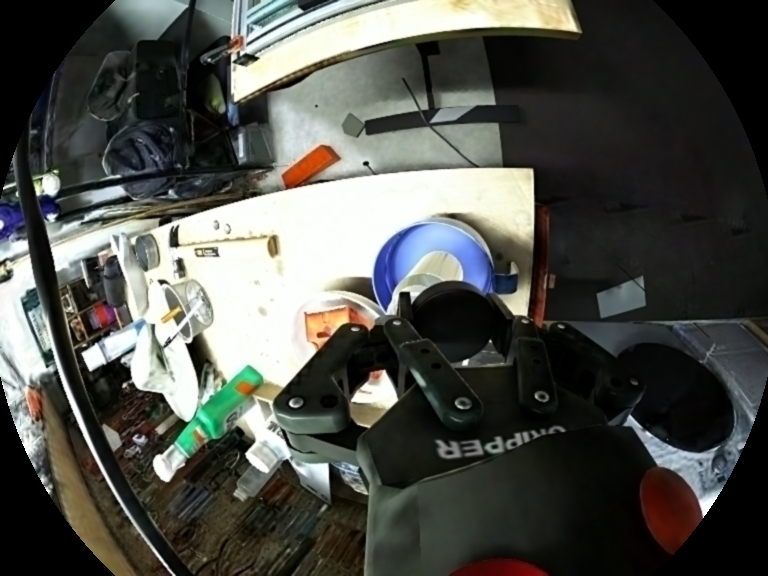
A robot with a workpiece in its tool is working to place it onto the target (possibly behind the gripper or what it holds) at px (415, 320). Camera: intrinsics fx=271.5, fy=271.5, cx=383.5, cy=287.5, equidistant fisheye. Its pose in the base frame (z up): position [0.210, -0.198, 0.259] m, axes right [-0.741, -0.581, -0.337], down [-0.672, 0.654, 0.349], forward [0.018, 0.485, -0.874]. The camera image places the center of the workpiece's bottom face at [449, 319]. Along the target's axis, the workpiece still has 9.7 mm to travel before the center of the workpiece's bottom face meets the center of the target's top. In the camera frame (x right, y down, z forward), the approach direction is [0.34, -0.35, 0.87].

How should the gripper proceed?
Tilt the workpiece's back end 17 degrees to the left, pivoting on its leading end. Shift the workpiece 19.2 mm to the left and 15.3 mm further from the camera. Then guide it straight on.

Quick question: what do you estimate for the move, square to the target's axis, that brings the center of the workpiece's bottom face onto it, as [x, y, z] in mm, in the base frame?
[11.6, 21.6, 0.0]

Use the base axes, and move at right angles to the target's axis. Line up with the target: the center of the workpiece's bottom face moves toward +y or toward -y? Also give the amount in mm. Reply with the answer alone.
+y, 21.6 mm

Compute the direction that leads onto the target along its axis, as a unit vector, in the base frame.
[0.00, 0.00, -1.00]

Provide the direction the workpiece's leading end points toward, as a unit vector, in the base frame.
[0.27, 0.13, -0.95]

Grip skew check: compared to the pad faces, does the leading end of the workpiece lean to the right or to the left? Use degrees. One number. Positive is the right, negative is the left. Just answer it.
0

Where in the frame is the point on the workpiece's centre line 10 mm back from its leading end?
[452, 328]

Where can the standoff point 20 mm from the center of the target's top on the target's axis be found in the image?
[407, 336]

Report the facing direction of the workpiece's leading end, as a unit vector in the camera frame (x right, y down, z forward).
[0.05, -0.42, 0.90]

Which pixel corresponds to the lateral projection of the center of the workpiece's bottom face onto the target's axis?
[411, 327]

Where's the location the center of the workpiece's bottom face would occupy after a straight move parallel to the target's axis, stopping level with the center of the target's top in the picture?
[451, 312]
